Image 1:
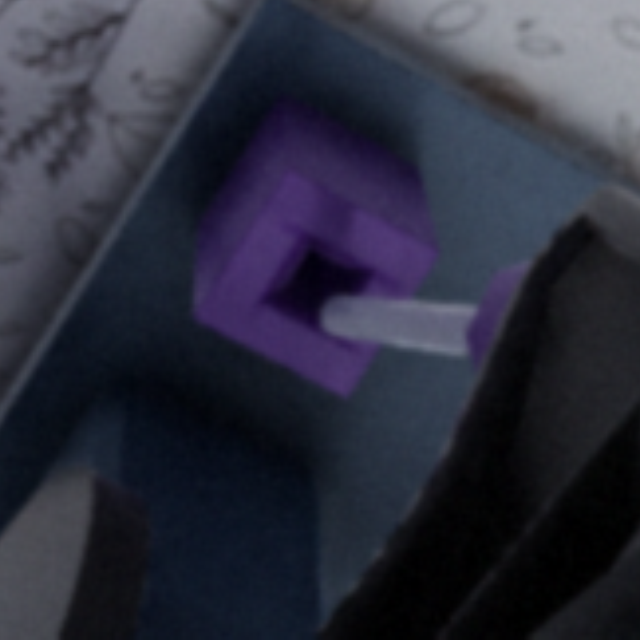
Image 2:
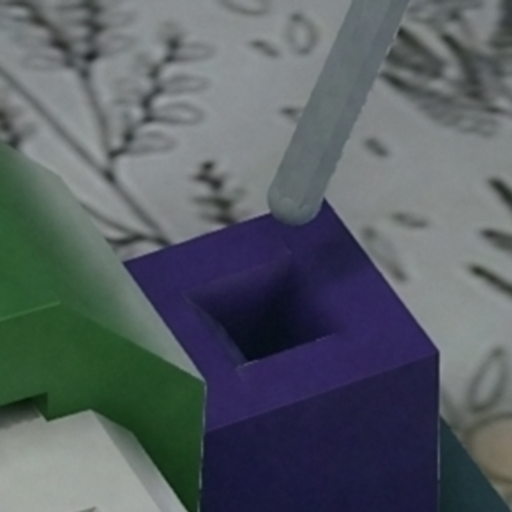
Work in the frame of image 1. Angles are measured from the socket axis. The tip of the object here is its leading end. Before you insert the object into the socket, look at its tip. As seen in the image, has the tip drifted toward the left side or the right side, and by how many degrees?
The left side, 14 degrees
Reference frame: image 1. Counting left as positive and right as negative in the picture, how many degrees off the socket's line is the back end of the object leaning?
-14°
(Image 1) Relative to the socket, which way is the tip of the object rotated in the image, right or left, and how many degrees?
Left, 14 degrees
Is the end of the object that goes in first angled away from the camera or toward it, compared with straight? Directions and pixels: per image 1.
away
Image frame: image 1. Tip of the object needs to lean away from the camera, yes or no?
No
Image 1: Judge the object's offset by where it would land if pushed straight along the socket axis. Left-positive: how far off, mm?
-2 mm
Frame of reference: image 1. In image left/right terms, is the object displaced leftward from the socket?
No
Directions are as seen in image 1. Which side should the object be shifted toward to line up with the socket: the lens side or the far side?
the far side
